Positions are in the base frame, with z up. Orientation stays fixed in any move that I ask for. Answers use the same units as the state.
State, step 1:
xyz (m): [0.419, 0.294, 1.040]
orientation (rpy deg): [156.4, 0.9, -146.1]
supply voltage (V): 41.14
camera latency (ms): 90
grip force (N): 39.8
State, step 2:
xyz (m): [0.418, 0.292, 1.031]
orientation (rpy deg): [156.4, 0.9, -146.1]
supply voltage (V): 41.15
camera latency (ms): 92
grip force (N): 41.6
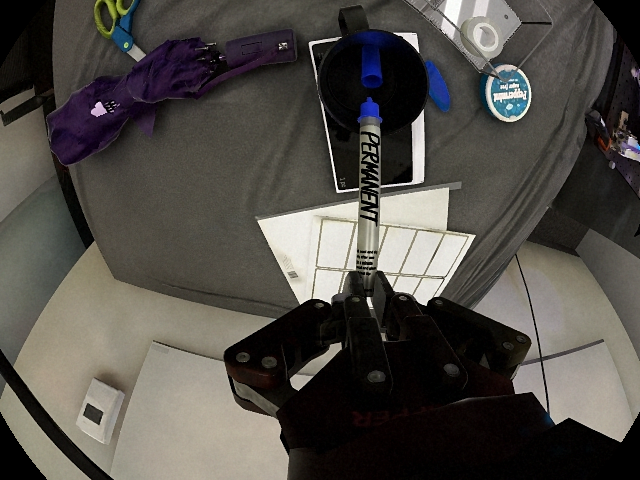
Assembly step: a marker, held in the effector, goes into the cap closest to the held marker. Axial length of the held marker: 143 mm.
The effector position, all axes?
[0.418, 0.292, 1.031]
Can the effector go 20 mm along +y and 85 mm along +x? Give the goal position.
[0.503, 0.312, 1.031]
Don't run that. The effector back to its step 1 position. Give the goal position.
[0.419, 0.294, 1.040]
